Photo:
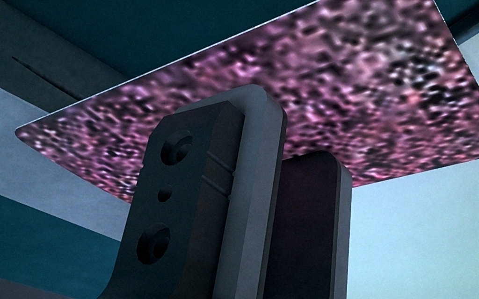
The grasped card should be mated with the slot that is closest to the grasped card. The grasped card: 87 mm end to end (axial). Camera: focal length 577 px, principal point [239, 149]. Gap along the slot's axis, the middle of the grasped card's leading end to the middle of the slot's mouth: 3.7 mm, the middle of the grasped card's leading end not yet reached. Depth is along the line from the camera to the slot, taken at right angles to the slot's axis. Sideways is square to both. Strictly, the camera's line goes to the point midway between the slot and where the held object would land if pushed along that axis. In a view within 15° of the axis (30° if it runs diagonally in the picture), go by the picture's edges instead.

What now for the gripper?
Tilt the grasped card's rear end 9 degrees toward the top of the picture, pivoting on its leading end. Shift the grasped card 16 mm toward the top of the picture and 19 mm further from the camera. Then guide it straight in.

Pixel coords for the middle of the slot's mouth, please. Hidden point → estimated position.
[107, 113]

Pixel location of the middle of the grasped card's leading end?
[106, 188]

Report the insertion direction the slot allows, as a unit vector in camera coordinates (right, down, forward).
[-0.75, 0.39, 0.54]

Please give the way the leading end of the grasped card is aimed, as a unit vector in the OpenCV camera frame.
[-0.82, 0.24, 0.52]

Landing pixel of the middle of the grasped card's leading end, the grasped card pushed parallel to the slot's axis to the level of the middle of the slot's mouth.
[97, 193]
